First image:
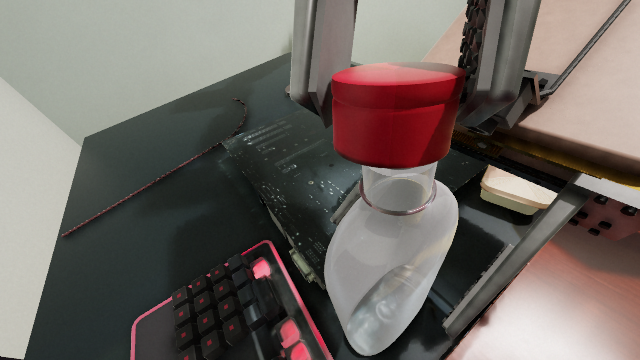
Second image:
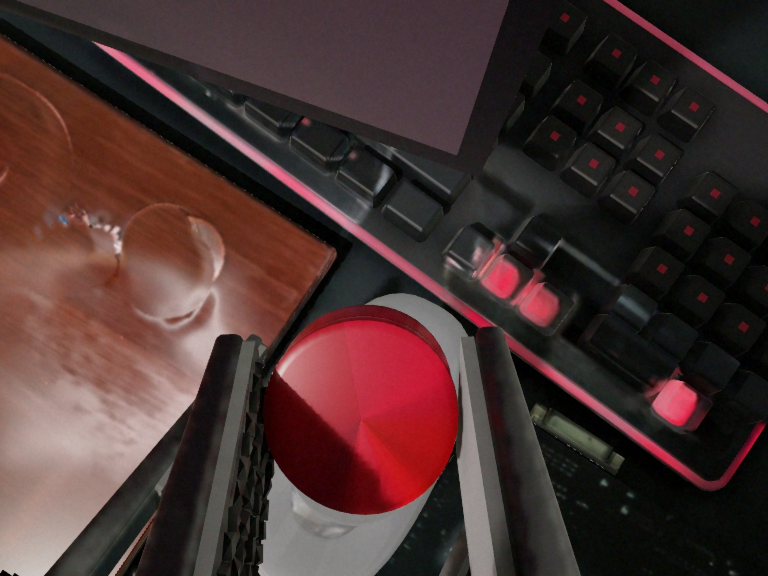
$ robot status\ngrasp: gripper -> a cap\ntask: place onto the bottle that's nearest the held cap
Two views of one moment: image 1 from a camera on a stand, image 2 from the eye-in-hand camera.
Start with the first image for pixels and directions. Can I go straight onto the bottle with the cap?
Not yet. Swing the cap's tail end 3.2 degrees left and 13.3 degrees to the near side, pivoting on its leading end. Move the cap 3 mm right and 11 mm to the far side. Then slide it straight on.
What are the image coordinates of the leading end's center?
(387, 140)
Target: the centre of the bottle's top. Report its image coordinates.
(398, 150)
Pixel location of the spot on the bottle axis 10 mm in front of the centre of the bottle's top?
(399, 125)
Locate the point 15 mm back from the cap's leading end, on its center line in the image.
(392, 83)
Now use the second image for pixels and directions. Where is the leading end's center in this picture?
(365, 393)
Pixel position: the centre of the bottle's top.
(356, 455)
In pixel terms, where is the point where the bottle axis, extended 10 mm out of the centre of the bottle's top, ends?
(355, 459)
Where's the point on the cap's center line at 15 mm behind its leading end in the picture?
(362, 414)
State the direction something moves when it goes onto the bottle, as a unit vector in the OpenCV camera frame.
[-0.02, 0.15, 0.99]
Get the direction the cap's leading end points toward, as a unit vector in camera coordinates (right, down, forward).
[0.01, -0.08, 1.00]
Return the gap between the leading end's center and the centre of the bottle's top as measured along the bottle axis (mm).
12 mm
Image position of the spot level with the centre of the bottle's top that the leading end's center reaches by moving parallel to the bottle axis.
(365, 394)
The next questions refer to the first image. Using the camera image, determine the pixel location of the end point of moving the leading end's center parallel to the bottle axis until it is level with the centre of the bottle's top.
(386, 172)
